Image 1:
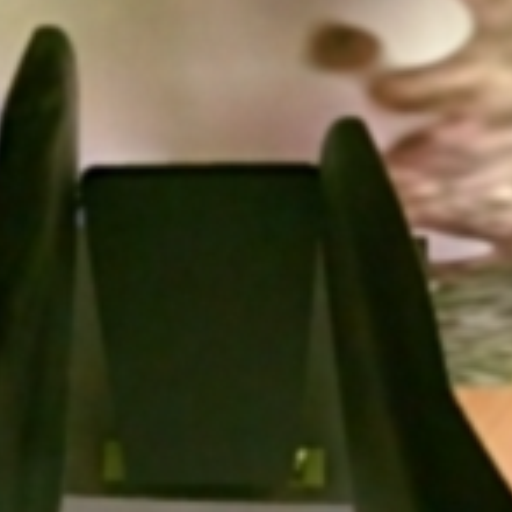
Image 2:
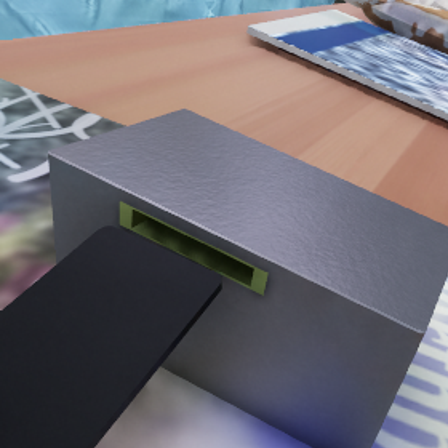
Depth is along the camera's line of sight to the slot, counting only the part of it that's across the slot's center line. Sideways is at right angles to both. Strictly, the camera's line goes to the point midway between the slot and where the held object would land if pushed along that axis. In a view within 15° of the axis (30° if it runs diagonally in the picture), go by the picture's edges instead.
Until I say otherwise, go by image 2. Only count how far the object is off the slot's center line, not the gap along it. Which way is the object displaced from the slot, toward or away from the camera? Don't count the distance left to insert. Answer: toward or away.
toward
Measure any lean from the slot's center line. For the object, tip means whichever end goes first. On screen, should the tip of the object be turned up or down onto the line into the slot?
down
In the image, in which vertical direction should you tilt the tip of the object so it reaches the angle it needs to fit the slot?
Down
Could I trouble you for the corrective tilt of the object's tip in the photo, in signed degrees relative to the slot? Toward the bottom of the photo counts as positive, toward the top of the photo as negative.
+11.5°
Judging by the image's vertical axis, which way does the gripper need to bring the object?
Down
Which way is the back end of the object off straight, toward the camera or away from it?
Away from the camera, by 12.1°.
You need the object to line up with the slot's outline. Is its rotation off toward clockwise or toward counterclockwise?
It's off toward counterclockwise.
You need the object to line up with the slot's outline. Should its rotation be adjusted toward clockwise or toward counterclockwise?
It should be adjusted toward clockwise.
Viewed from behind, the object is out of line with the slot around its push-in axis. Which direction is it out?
Counterclockwise
